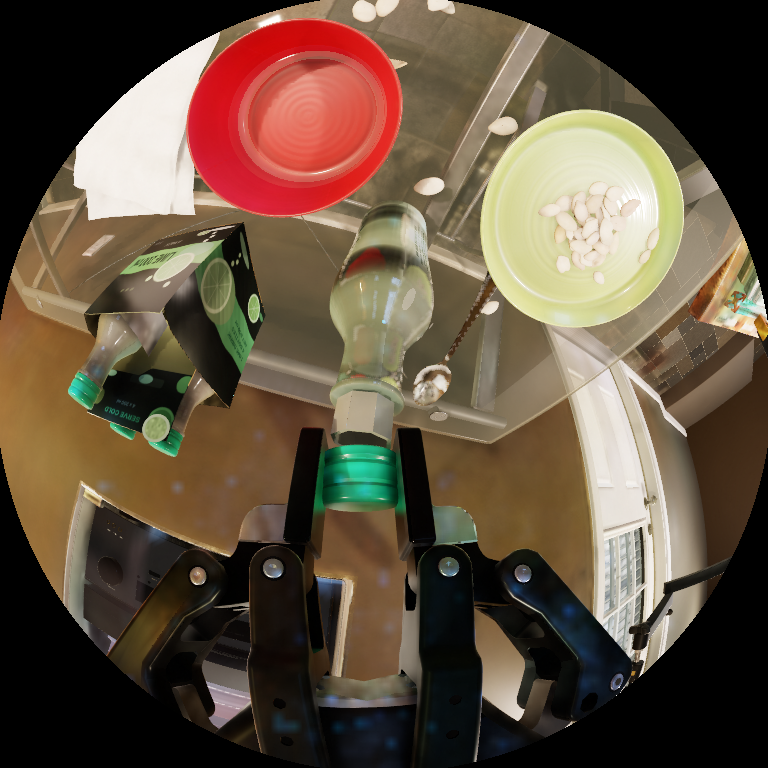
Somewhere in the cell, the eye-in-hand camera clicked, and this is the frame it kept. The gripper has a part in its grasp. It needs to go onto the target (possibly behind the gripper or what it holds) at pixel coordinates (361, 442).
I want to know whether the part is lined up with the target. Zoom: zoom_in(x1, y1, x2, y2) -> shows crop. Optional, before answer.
zoom_in(290, 400, 430, 540)
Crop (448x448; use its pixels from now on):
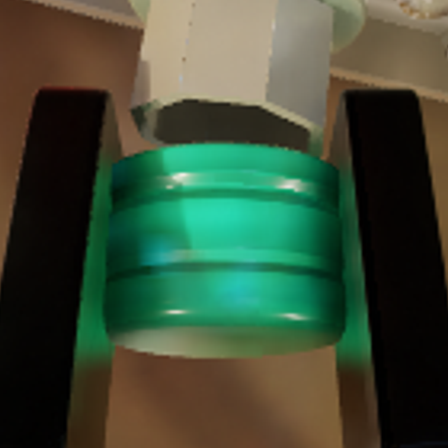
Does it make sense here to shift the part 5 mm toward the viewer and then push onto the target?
No. Swing the part's back end 7.4° to the left, pivoting on its leading end. Then make that move, and guide it straight on.
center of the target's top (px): (228, 134)
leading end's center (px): (223, 185)
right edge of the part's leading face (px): (344, 186)
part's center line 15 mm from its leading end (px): (224, 327)
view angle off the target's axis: 69.0°
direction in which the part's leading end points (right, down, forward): [-0.04, -0.82, 0.57]
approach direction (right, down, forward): [0.09, -0.82, 0.56]
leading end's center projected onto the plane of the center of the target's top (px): (227, 152)
